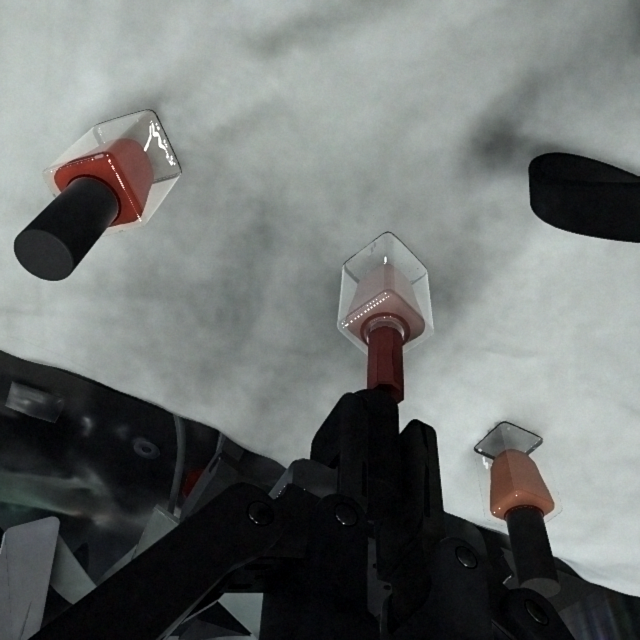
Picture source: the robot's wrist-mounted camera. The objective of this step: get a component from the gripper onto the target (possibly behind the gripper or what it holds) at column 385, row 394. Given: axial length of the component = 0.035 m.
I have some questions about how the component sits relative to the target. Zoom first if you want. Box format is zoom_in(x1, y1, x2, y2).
zoom_in(270, 330, 520, 580)
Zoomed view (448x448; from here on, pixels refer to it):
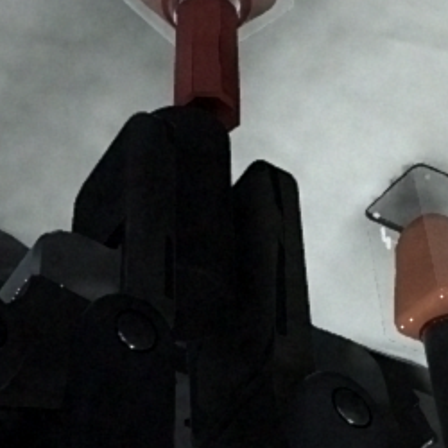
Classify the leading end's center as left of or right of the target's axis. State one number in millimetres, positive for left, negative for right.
4.5
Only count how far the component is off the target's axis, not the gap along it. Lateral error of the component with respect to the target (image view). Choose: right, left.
Left
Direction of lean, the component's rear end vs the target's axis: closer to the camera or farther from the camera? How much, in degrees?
4° closer
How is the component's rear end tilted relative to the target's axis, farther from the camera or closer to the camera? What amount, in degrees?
4° closer
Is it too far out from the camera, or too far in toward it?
Too far in toward the camera, 3.2 mm.
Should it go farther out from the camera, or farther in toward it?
Farther out from the camera, 3.2 mm.
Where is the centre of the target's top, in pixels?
(207, 115)
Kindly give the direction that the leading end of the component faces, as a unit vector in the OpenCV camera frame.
[0.09, -0.55, 0.83]
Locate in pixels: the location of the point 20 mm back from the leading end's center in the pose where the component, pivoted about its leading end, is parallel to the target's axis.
(178, 235)
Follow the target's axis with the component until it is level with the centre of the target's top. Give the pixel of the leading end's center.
(181, 102)
